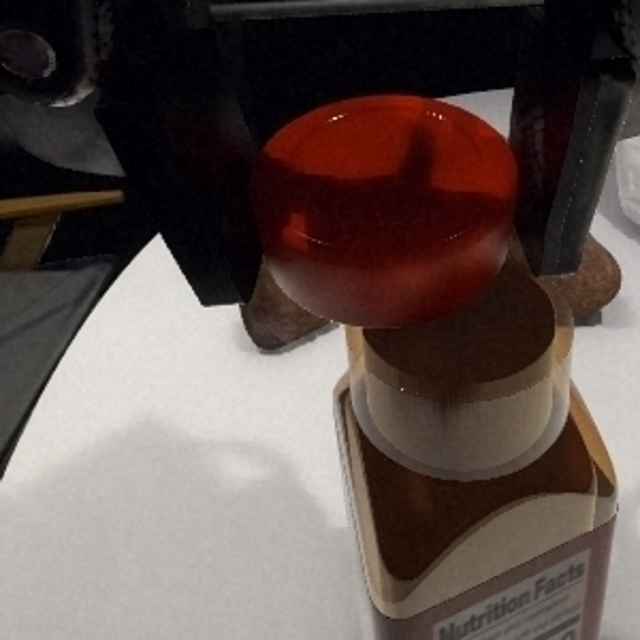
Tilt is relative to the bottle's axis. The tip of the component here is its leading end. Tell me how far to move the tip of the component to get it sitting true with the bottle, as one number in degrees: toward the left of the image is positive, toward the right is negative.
-2°

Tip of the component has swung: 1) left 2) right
1

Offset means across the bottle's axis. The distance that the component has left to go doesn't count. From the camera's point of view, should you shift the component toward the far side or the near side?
The near side

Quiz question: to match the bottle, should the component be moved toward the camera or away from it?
Toward it

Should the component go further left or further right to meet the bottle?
right

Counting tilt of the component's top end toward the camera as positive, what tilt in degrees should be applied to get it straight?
-18°
